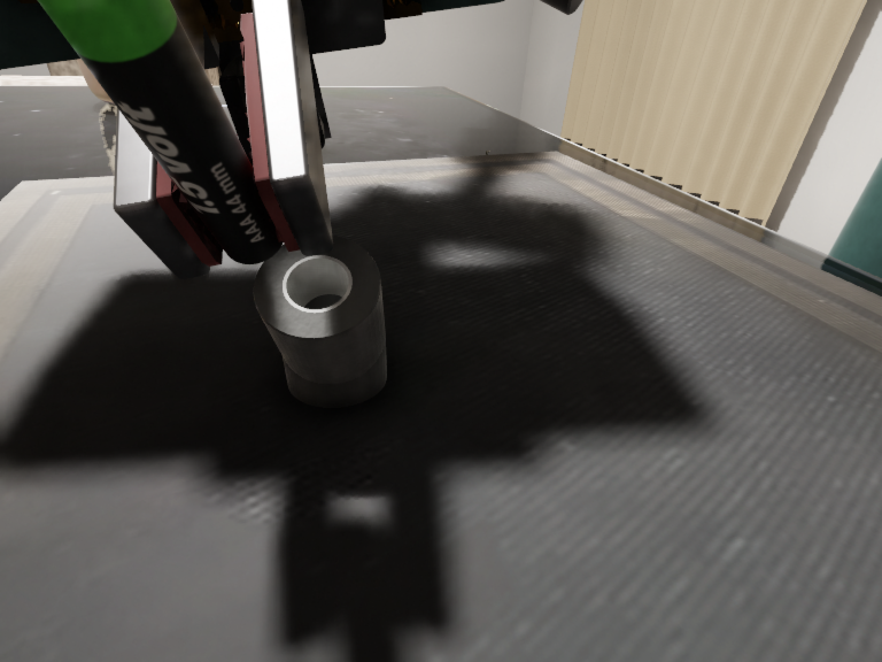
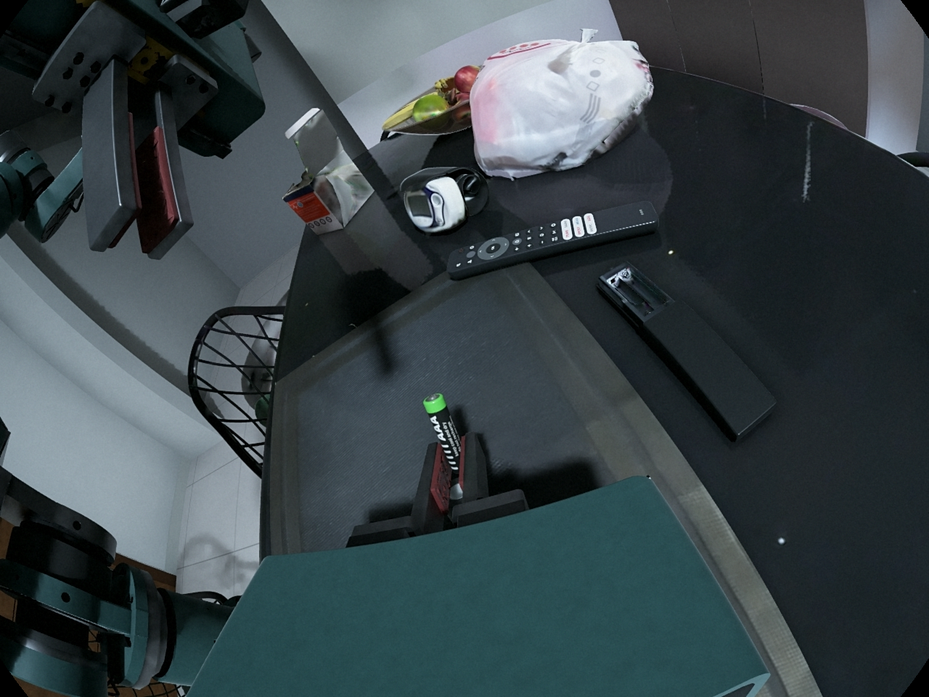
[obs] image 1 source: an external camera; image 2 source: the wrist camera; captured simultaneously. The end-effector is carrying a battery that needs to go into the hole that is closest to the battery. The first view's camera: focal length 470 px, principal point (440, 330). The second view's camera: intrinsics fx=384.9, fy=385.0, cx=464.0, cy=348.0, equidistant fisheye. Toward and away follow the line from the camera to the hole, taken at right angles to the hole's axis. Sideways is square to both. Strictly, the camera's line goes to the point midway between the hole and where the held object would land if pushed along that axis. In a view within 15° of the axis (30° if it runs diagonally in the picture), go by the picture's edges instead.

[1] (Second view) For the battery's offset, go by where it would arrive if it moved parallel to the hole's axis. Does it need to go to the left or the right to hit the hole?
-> left
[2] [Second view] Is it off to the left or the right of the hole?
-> right
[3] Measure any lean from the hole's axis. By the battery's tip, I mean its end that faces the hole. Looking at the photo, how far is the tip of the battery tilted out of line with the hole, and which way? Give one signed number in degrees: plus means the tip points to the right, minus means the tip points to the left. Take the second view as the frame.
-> -5°
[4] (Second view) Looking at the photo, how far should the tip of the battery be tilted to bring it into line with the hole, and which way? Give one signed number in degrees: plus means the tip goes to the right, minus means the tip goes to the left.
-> 5°
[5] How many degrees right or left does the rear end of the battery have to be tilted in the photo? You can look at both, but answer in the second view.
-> 5° left.
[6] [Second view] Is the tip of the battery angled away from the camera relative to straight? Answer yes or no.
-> no
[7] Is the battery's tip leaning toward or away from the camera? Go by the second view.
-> It's leaning toward the camera.
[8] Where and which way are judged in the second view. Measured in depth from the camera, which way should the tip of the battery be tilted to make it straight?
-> Away from the camera
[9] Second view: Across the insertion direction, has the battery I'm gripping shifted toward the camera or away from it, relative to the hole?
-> It has shifted toward the camera.
